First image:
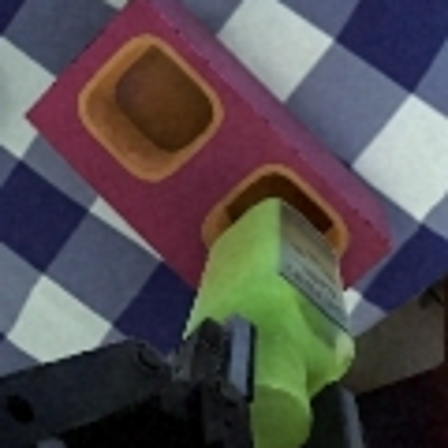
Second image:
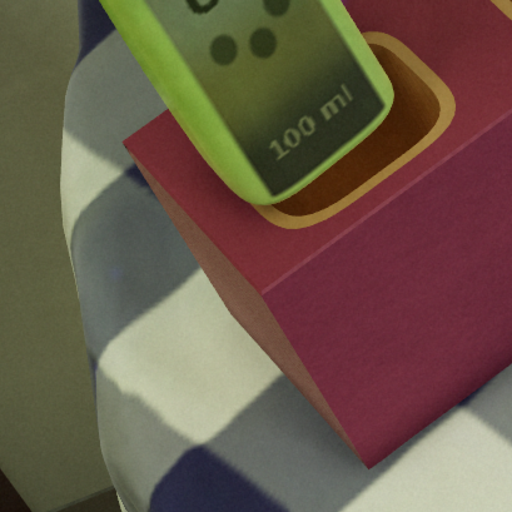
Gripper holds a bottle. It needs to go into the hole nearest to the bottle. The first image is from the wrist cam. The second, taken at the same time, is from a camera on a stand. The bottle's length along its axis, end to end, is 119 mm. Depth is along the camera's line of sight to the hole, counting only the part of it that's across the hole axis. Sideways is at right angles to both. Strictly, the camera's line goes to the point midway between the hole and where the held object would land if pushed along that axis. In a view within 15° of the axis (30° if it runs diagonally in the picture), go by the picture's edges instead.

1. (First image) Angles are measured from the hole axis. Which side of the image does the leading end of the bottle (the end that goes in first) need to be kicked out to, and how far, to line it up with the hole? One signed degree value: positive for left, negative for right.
-3.9°

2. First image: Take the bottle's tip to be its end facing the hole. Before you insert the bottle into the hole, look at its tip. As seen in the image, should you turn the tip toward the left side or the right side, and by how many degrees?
The right side, 3.9 degrees

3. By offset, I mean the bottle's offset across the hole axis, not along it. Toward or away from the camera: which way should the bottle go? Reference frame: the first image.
Toward the camera

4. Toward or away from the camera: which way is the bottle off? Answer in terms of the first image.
Away from the camera

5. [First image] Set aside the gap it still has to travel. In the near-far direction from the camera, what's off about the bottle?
It's too far from the camera.
